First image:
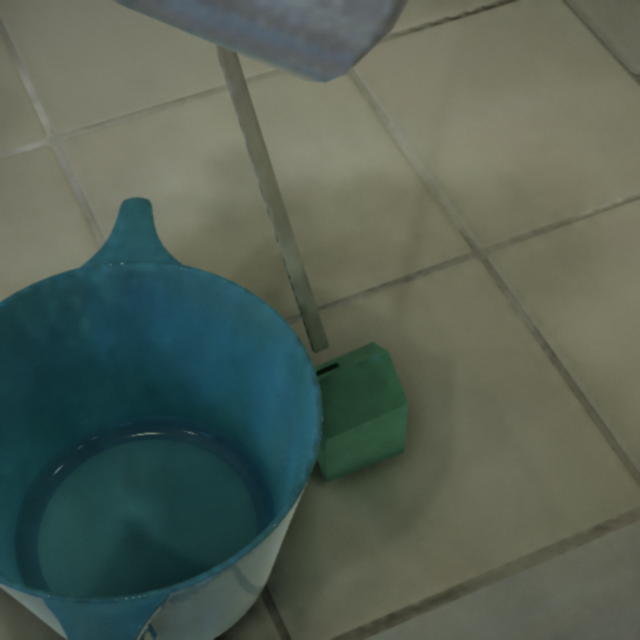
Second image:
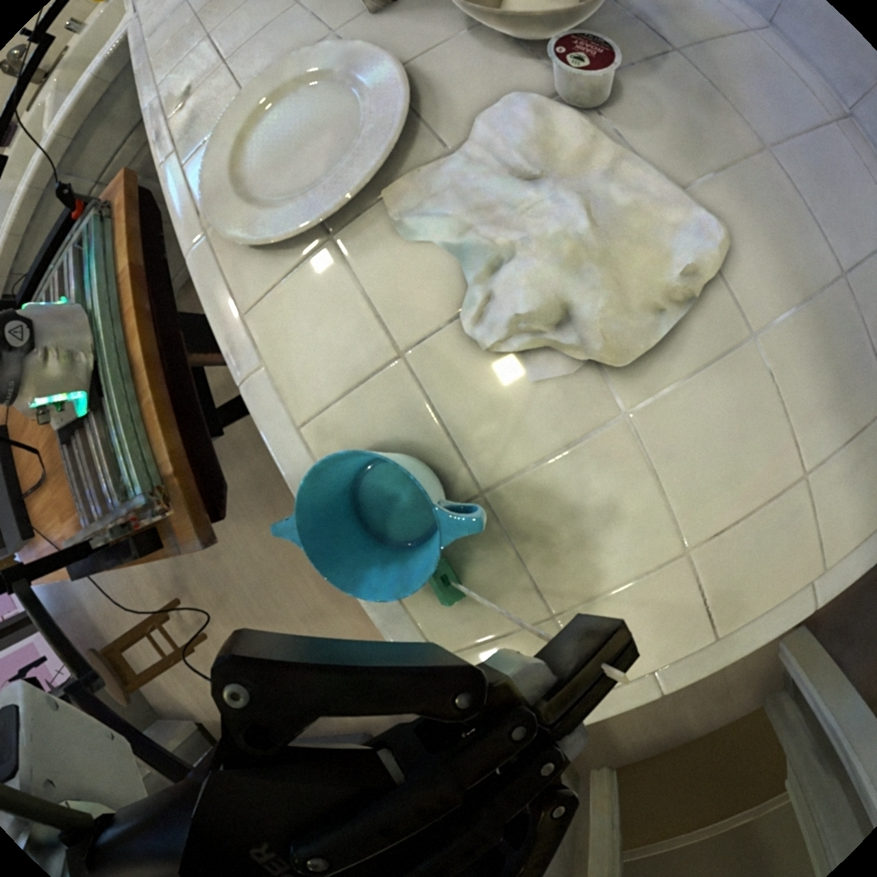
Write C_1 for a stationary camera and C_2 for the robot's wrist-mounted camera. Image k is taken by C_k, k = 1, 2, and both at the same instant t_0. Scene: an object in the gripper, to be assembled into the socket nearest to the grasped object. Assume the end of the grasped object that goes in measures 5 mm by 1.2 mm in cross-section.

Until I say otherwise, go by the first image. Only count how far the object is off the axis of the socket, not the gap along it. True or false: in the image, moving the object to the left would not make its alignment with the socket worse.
True
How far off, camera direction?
1 mm too far from the camera.
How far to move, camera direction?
1 mm toward the camera.
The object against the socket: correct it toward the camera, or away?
toward the camera
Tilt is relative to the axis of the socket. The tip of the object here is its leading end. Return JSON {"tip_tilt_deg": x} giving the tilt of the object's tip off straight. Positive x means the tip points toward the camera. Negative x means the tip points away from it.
{"tip_tilt_deg": -7}
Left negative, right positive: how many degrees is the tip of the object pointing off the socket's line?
-4°
